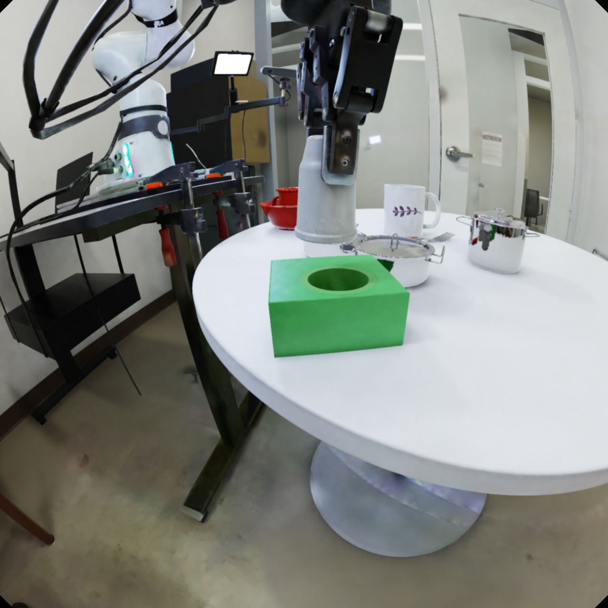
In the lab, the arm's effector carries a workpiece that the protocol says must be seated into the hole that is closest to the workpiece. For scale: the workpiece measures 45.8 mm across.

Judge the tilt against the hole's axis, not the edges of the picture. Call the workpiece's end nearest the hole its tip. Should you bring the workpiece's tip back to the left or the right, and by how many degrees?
The right, 2.9°
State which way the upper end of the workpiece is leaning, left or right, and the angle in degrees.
Right, 2.9 degrees
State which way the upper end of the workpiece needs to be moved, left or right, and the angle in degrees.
Left, 2.9 degrees
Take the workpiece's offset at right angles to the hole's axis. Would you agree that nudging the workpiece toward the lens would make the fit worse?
No
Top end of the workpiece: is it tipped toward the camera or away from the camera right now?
toward
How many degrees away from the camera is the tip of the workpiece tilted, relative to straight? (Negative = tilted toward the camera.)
4.2°
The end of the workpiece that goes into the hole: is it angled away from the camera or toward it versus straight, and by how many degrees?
Away from the camera, 4.2°
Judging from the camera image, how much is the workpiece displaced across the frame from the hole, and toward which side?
9 mm toward the left
